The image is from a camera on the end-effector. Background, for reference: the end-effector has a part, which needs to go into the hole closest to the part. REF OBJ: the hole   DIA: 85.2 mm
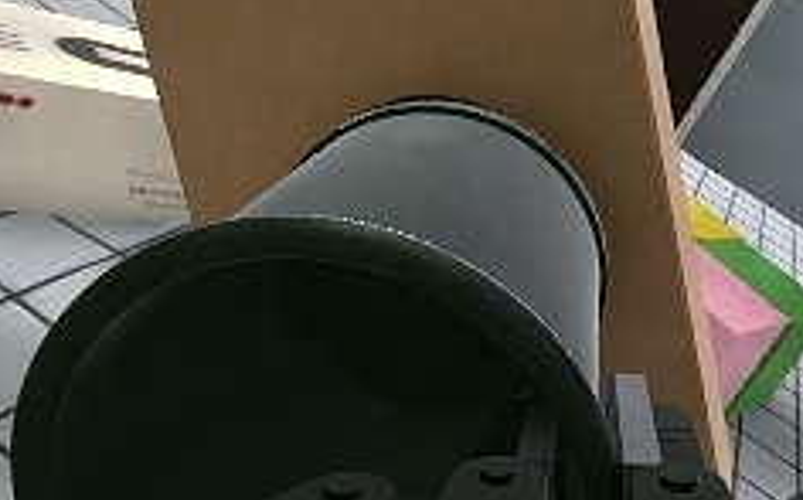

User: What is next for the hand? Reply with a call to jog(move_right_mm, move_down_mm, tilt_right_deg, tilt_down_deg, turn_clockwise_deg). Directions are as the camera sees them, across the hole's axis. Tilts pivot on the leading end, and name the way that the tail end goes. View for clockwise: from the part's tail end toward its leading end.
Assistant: jog(-5.3, 2.2, -9, -4, 0)
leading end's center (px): [439, 265]
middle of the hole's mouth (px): [436, 257]
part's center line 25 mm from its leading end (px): [418, 308]
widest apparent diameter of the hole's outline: 326 px
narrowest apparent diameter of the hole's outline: 294 px
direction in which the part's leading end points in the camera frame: [0.05, -0.28, 0.96]
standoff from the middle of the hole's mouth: 12.4 mm
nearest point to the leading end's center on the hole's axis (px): [419, 272]
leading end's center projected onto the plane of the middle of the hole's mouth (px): [455, 250]
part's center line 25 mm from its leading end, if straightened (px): [400, 300]
